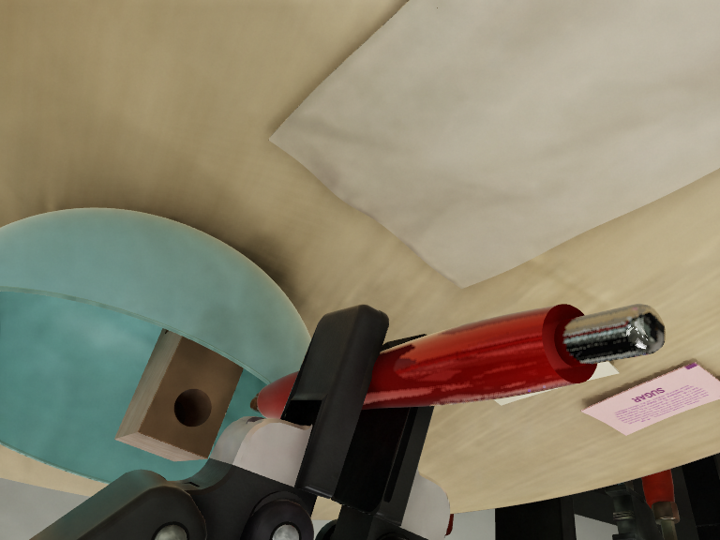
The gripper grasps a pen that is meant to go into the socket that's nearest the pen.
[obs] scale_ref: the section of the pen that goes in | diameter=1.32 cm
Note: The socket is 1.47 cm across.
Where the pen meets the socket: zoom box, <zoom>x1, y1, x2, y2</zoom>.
<zoom>130, 350, 310, 530</zoom>
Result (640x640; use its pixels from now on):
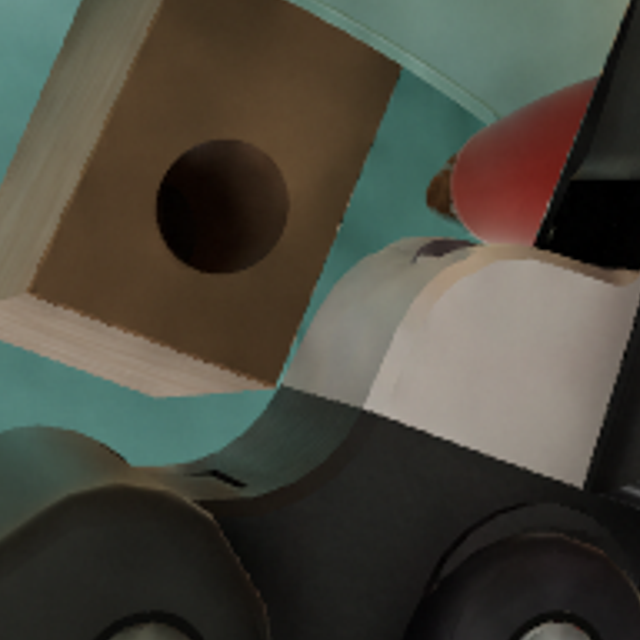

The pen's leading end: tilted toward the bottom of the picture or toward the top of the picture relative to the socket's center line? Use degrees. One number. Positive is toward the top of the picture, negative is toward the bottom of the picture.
1

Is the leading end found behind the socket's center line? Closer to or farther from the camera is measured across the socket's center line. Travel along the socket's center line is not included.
Yes

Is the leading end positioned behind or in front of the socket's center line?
Behind

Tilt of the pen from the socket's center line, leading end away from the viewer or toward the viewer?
Away

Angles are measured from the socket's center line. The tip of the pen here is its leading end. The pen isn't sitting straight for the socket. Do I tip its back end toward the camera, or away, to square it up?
Away

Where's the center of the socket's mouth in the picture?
(223, 205)

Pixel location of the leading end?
(447, 196)

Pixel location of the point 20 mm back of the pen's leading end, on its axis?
(532, 180)

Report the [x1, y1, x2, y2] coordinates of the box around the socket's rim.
[156, 138, 288, 274]

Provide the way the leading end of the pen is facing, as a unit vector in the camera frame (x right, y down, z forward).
[-0.49, 0.26, 0.83]

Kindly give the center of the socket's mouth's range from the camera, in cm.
24.6 cm

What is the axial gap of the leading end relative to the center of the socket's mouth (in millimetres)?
57 mm

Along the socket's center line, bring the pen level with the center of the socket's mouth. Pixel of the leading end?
(261, 246)

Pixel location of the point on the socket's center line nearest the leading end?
(400, 145)

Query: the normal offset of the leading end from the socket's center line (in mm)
6 mm
